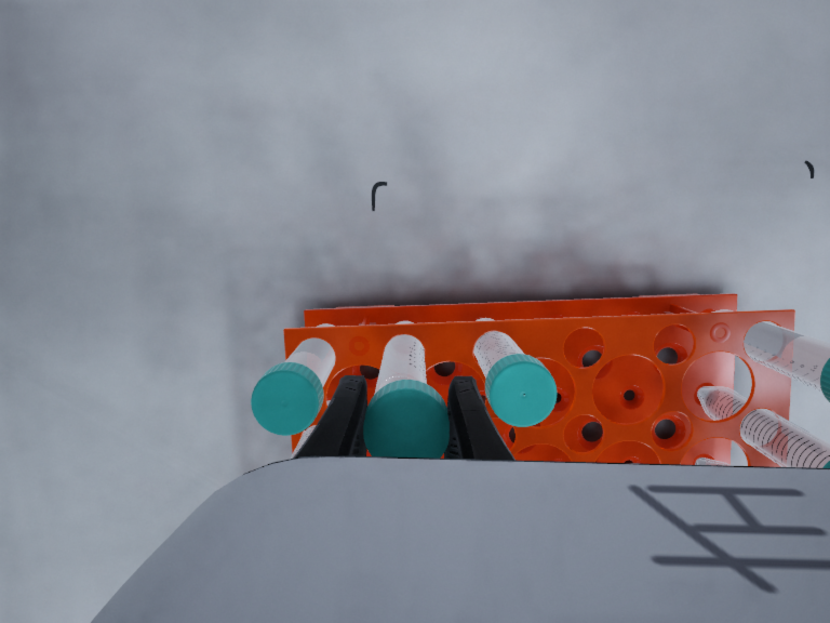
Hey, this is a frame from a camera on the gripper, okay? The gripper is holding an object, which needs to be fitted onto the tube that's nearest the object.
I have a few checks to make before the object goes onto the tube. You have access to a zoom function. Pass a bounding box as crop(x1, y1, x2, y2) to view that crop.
crop(310, 330, 490, 510)
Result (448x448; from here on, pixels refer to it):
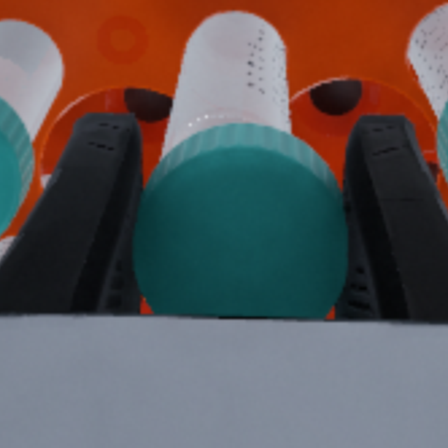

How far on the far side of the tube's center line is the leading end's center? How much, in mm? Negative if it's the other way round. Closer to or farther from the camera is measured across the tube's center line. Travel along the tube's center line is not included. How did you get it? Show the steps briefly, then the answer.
Leading end at (242, 224), tube at (226, 172)
Gap along the axis ≈ 33.5 mm
Pushed straight on, it lands at (245, 136)
Its miss has a component of 37.7 px closer to the camera
Scale that way ≈ 7.78 px/mm
Offset = 37.7 / 7.78 = 4.8 mm
Answer: -4.8

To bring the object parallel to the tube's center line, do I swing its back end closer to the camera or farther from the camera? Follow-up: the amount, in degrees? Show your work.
If it were straight, the object would be seen about 19° from end-on
It's seen about 15° from end-on
Its back end leans 19 - 15 = 4° closer to the camera, so its leading end points farther from the camera
Answer: farther, 4°

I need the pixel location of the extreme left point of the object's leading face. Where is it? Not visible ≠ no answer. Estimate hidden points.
(137, 218)

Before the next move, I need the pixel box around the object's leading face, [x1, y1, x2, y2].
[136, 121, 347, 326]

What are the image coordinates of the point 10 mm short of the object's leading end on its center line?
(241, 252)

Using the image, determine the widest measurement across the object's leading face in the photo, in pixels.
211 px

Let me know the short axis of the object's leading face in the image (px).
203 px

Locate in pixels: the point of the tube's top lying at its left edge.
(158, 169)

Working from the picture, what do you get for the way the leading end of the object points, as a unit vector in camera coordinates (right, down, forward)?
[0.00, -0.10, 1.00]

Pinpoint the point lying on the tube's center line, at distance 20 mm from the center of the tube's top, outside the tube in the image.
(222, 225)
